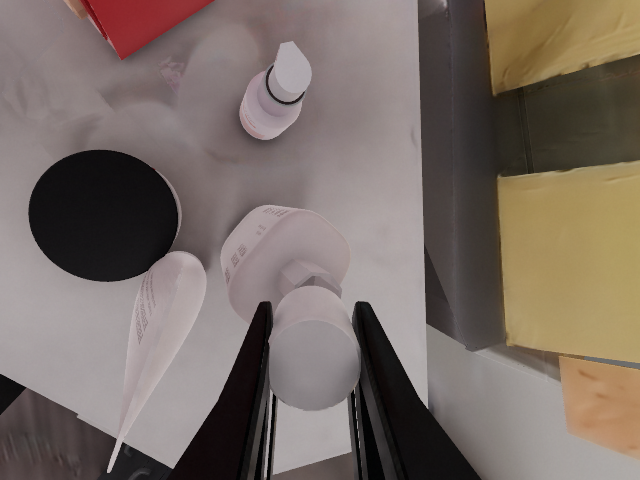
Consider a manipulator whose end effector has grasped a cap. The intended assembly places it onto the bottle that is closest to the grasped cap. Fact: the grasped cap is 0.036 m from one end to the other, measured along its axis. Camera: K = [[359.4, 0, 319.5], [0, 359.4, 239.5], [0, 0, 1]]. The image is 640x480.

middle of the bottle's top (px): (317, 297)
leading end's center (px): (311, 322)
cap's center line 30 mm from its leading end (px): (312, 356)
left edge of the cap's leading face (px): (273, 323)
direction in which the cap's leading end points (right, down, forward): [-0.03, -0.07, 1.00]
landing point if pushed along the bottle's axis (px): (301, 310)

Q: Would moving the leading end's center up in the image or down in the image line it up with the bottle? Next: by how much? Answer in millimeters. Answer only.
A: up, 4.7 mm

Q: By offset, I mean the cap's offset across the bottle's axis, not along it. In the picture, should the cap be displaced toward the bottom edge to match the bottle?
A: No

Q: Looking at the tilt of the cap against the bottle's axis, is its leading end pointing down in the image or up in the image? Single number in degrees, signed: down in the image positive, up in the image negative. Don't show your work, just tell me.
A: 3

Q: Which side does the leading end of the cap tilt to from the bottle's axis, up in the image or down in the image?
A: down

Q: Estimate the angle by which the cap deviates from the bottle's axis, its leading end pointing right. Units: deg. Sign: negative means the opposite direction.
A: 15

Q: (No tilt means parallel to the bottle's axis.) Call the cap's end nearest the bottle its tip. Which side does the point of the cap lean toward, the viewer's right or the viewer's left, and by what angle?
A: The viewer's right, 15°
